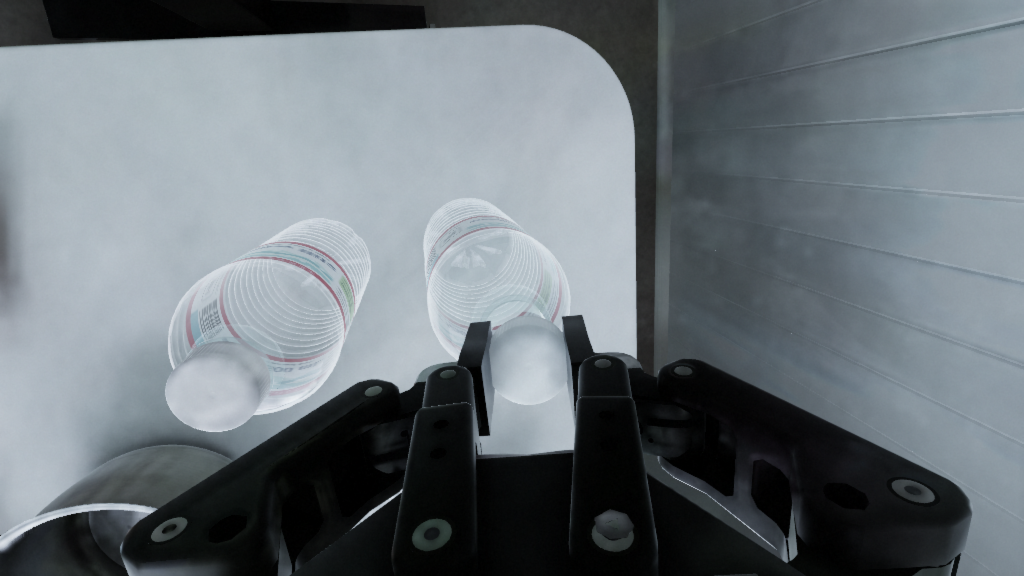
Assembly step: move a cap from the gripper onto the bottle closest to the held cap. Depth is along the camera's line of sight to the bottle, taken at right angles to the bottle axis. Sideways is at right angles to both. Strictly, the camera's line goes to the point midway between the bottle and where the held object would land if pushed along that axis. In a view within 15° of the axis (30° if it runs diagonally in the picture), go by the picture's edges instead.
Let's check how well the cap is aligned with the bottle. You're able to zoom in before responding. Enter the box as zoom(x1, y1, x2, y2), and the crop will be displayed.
zoom(410, 260, 590, 440)
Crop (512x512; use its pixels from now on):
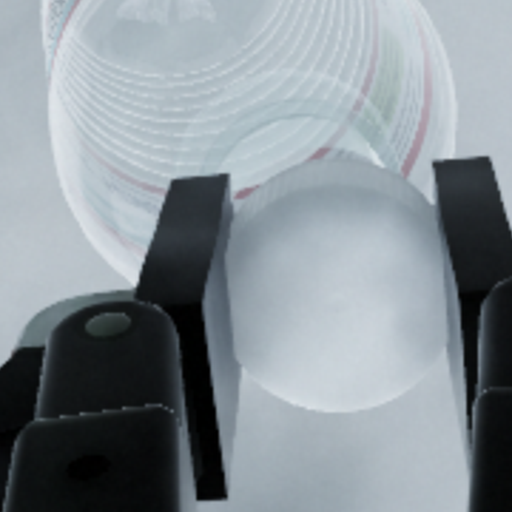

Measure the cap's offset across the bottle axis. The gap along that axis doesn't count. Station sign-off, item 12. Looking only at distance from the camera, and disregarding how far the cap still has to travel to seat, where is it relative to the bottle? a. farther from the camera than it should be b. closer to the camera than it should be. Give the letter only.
a

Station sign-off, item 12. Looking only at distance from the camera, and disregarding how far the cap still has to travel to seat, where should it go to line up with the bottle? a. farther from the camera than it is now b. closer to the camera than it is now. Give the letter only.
b

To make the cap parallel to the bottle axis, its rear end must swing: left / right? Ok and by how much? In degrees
right, 9 degrees

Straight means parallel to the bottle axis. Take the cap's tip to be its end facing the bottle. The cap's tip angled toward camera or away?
away

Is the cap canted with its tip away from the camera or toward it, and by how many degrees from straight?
Tip away from the camera, 11°

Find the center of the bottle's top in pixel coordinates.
[299, 205]

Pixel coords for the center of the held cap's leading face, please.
[337, 269]

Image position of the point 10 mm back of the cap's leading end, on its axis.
[336, 298]

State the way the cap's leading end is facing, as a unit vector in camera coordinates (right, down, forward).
[0.03, -0.19, 0.98]

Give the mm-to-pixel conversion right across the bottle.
7.7

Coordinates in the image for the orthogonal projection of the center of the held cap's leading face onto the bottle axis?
[326, 254]

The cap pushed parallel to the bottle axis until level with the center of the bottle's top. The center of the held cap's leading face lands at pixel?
[309, 218]

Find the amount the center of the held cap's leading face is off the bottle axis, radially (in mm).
2.4 mm
